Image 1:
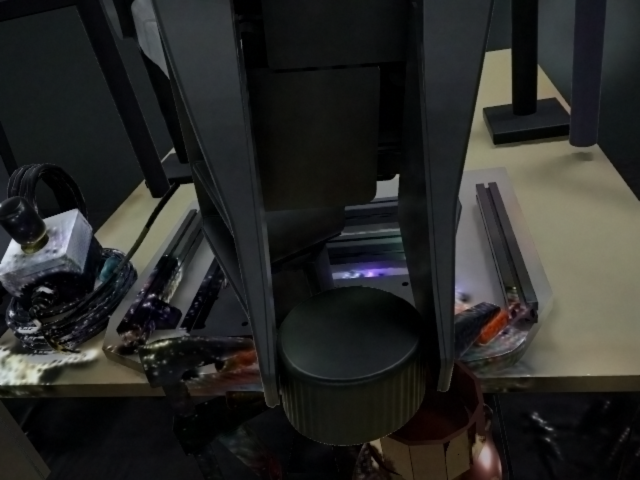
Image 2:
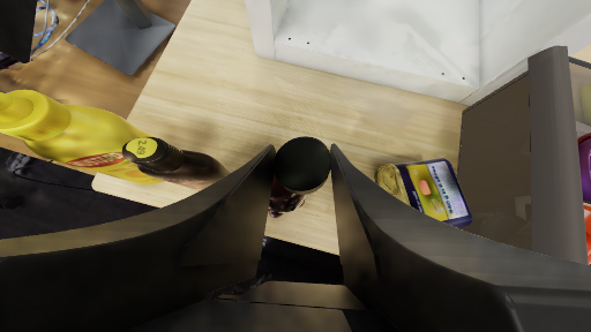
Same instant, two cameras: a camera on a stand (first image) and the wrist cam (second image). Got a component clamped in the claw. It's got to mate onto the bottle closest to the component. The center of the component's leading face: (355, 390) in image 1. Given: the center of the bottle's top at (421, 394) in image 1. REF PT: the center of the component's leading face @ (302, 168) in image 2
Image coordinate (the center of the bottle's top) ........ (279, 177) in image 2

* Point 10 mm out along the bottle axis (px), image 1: (418, 369)
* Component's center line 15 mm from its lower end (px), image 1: (353, 346)
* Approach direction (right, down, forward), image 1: [0.19, 0.84, 0.51]
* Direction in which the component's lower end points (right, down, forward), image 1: [0.06, 0.87, 0.48]
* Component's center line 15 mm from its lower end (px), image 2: (301, 163)
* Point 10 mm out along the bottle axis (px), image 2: (278, 174)
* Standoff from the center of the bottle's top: 11.5 mm
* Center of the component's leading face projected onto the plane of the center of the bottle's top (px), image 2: (301, 172)
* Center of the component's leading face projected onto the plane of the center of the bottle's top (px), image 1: (361, 420)

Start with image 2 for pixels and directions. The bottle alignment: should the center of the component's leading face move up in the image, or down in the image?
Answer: Down

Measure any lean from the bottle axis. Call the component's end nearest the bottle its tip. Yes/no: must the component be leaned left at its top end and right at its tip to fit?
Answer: no

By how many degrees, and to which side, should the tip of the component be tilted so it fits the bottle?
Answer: 8° to the left

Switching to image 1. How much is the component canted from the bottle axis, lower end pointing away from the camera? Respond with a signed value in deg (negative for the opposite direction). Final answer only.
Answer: -2

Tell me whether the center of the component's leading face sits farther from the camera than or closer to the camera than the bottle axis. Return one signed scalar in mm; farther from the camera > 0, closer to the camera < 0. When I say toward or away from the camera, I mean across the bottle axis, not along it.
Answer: -5.7

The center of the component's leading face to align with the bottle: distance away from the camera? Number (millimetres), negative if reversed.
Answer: +5.7

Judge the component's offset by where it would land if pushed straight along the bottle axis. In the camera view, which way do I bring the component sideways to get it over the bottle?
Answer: To the right
